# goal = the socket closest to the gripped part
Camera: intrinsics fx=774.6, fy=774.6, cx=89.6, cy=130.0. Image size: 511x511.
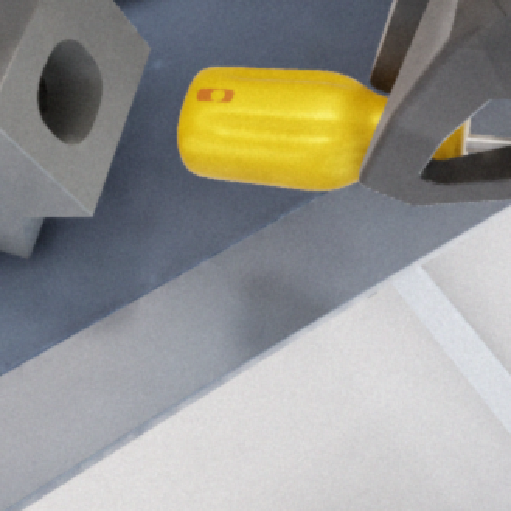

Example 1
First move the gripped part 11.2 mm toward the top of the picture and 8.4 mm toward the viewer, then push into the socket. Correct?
No. Swing the gripped part's back end 9.9° toward the top of the picture and 8.0° toward the viewer, pivoting on its leading end. Then make that move, and push it straight in.
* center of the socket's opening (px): [71, 91]
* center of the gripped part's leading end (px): [192, 120]
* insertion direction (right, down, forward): [-0.78, 0.08, 0.62]
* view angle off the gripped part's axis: 68.0°
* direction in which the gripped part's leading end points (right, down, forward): [-0.87, -0.08, 0.49]
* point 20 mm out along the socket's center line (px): [132, 83]
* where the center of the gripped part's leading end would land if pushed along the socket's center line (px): [95, 130]
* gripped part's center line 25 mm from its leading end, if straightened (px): [285, 111]
